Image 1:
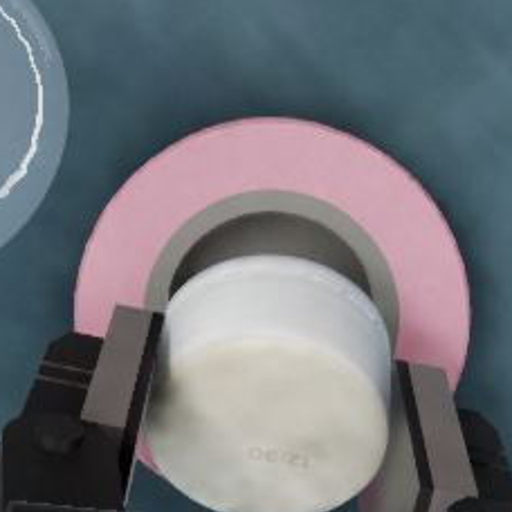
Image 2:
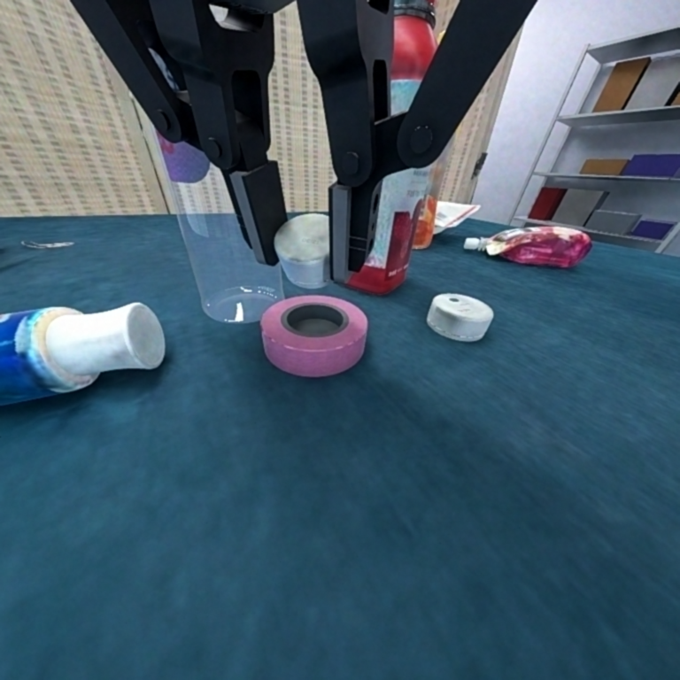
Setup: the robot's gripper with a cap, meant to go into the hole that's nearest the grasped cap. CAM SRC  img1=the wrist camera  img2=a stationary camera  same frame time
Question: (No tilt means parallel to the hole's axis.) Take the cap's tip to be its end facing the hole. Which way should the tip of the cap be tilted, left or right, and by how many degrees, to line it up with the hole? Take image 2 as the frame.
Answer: Left, 10 degrees
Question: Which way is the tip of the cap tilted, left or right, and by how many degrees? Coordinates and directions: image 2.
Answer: Right, 10 degrees
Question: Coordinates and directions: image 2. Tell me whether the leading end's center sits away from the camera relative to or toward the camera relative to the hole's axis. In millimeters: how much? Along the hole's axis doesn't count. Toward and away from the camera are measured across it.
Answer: 0 mm
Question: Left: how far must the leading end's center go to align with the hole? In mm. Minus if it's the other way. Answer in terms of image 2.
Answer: 0
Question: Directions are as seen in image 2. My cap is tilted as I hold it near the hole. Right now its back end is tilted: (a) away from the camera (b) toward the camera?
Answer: b
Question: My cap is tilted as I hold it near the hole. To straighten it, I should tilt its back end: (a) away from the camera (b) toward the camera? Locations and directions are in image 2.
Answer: a
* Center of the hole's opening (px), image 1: [270, 317]
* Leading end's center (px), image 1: [272, 348]
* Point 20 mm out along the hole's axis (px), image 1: [272, 337]
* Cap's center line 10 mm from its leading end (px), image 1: [268, 396]
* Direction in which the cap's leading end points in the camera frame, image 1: [0.11, -0.55, 0.83]
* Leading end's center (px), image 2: [315, 264]
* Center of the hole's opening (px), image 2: [315, 317]
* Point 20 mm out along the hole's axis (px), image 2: [315, 285]
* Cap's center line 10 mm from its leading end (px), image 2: [311, 249]
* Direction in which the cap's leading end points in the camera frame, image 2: [0.08, 0.44, 0.90]
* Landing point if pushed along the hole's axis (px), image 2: [315, 317]
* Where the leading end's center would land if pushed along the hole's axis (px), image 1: [269, 314]
